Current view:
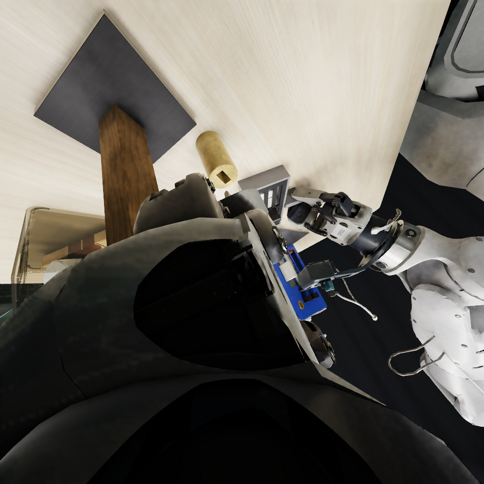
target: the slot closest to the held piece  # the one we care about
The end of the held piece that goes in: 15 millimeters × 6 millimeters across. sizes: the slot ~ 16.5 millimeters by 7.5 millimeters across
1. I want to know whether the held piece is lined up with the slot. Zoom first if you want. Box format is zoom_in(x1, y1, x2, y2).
zoom_in(180, 130, 280, 230)
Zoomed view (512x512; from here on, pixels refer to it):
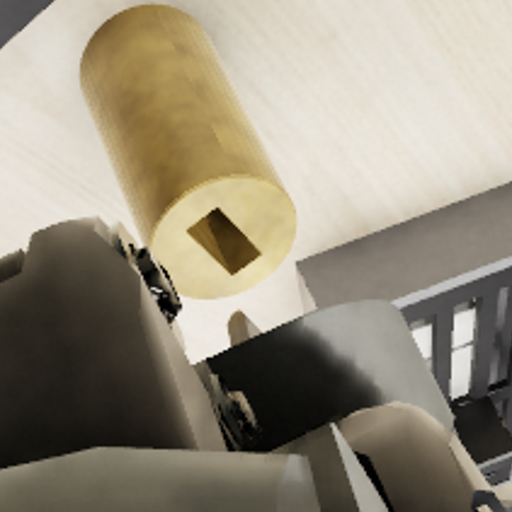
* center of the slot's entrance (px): (225, 242)
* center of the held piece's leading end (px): (249, 324)
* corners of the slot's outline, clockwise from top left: (184, 230), (217, 206), (262, 254), (232, 276)
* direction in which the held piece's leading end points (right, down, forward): [-0.20, -0.86, 0.47]
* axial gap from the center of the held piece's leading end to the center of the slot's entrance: 17.0 mm
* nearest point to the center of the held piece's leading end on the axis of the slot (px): (254, 308)
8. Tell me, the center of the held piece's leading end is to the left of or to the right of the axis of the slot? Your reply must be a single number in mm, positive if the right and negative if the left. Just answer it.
-2.1
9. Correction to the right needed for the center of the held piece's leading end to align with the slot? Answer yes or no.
yes
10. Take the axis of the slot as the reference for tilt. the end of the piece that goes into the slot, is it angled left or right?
right
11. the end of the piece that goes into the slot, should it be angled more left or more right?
left
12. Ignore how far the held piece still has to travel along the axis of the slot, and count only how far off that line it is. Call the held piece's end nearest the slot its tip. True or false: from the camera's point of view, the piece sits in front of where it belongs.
False
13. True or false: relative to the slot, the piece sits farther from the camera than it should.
True
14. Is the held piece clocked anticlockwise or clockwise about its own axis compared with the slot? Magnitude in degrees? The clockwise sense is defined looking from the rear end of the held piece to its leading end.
0.5 deg anticlockwise
